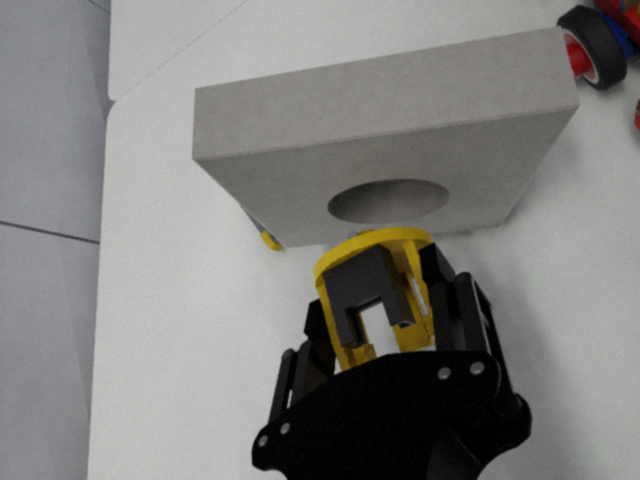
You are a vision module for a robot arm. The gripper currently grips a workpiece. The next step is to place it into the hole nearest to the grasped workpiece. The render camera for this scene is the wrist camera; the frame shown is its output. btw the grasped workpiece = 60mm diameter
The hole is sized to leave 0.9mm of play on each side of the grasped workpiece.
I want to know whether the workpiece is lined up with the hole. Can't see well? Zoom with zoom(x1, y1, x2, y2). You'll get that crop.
zoom(190, 100, 530, 440)
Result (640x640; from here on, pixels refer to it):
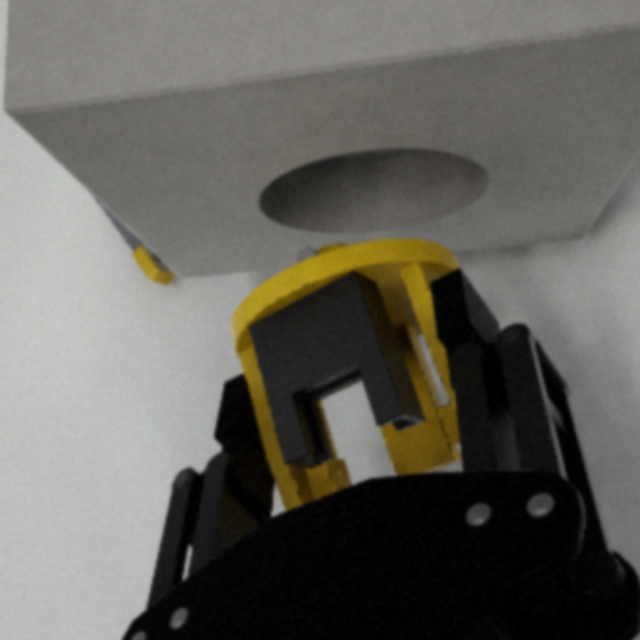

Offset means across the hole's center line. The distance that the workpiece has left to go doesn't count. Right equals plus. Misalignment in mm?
-12.8 mm

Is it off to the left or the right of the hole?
left

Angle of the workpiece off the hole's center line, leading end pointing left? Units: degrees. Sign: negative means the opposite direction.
13

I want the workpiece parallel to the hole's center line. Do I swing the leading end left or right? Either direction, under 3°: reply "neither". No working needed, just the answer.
right

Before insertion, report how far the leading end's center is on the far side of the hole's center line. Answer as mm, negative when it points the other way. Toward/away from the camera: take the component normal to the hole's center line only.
-3.6

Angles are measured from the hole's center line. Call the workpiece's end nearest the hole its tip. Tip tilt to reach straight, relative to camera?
10° toward the camera.

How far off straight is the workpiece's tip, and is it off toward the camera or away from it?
10°, away from the camera
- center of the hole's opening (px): (371, 196)
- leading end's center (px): (328, 255)
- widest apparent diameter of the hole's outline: 230 px
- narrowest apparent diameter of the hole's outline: 82 px
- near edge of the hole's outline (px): (371, 150)
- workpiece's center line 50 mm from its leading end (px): (388, 435)
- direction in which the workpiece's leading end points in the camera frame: [-0.23, -0.85, 0.47]
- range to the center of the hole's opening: 22.4 cm

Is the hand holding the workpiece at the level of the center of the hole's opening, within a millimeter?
no
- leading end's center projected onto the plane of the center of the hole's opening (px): (324, 196)
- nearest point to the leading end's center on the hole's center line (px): (377, 255)
